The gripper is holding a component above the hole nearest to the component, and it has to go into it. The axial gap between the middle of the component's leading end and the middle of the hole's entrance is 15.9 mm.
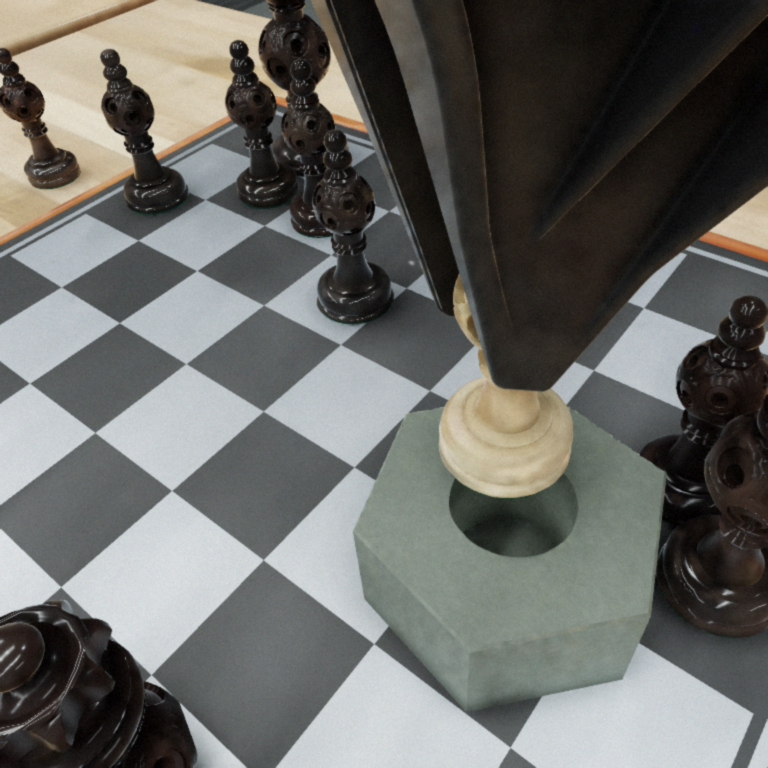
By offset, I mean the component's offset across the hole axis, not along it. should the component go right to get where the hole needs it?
yes
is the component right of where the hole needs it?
no
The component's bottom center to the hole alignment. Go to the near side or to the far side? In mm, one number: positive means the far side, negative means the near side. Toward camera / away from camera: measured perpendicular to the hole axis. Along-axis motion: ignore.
-2.7
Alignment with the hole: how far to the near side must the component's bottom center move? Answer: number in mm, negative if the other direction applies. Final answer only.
2.7
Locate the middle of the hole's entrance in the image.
[512, 500]
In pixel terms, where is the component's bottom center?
[503, 447]
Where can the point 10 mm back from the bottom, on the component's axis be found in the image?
[506, 417]
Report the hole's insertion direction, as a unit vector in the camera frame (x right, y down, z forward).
[0.06, 0.70, 0.72]
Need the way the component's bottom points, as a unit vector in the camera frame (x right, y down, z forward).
[0.06, 0.68, 0.73]
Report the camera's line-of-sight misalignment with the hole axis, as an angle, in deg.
35.1
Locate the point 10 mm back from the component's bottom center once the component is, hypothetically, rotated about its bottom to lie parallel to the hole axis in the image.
[506, 417]
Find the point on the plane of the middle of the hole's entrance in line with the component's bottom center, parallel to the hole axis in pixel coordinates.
[499, 489]
